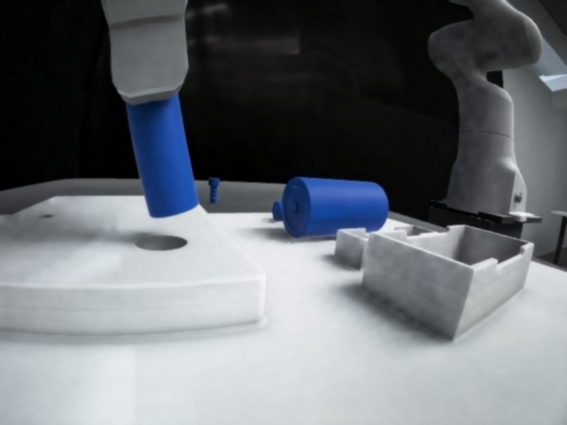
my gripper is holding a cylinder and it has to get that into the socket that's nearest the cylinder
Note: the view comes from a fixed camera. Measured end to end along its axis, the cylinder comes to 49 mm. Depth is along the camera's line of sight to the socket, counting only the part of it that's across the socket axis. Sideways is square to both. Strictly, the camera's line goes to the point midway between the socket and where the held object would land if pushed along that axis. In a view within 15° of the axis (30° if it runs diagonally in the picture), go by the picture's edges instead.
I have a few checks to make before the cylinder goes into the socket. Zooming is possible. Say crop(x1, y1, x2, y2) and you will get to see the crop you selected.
crop(70, 80, 280, 290)
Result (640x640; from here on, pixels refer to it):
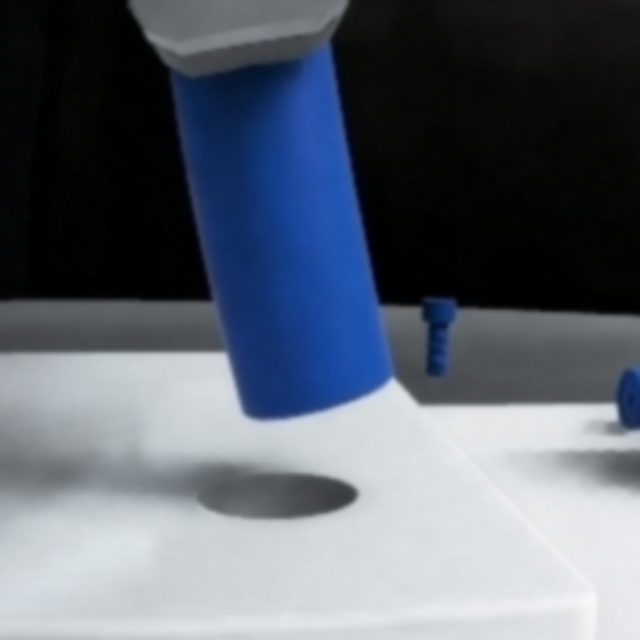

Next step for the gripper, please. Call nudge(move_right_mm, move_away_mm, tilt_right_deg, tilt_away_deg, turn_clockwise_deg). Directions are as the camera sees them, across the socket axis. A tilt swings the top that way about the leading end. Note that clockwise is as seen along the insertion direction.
nudge(-4.5, -0.2, 15, 1, 0)
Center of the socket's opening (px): (277, 493)
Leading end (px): (319, 396)
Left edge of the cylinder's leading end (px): (243, 416)
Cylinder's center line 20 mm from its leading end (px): (274, 201)
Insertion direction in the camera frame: [-0.07, 0.98, 0.17]

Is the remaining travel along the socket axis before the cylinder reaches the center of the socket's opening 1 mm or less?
No
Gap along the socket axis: 10.0 mm
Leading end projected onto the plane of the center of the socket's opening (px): (319, 491)
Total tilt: 15°
